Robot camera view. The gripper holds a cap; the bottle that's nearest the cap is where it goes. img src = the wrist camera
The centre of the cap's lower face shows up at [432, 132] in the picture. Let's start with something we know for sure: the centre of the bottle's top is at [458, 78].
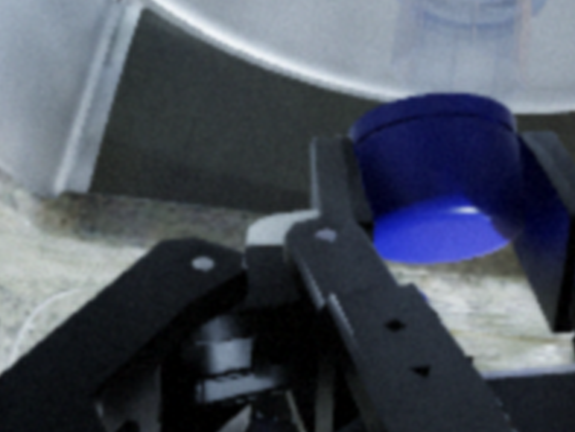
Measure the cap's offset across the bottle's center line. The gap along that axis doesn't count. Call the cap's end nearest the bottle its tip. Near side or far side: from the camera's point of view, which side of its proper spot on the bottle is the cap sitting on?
Far side
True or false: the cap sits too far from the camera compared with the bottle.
True
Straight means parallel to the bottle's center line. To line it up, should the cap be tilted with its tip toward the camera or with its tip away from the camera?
Tilt it 2° with its tip toward the camera.
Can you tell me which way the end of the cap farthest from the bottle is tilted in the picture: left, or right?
Right
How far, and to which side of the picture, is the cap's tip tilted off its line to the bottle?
13° to the left
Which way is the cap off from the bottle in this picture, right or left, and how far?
Left, 3.7 mm
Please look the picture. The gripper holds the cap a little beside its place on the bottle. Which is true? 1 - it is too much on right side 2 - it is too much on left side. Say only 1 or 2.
2
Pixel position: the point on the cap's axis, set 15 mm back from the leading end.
[439, 206]
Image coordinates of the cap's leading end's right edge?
[514, 125]
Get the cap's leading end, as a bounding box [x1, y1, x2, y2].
[348, 92, 514, 165]
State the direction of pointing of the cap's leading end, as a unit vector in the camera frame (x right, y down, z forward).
[-0.03, -0.86, 0.51]
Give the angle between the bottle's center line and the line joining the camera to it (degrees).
63
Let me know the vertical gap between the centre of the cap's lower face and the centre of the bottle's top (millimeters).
9.3
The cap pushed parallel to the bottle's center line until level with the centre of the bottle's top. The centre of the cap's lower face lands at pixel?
[437, 87]
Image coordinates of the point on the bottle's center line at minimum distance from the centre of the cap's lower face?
[453, 123]
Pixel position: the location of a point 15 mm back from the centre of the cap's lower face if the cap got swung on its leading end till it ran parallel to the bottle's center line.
[421, 206]
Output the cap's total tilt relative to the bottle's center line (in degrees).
13
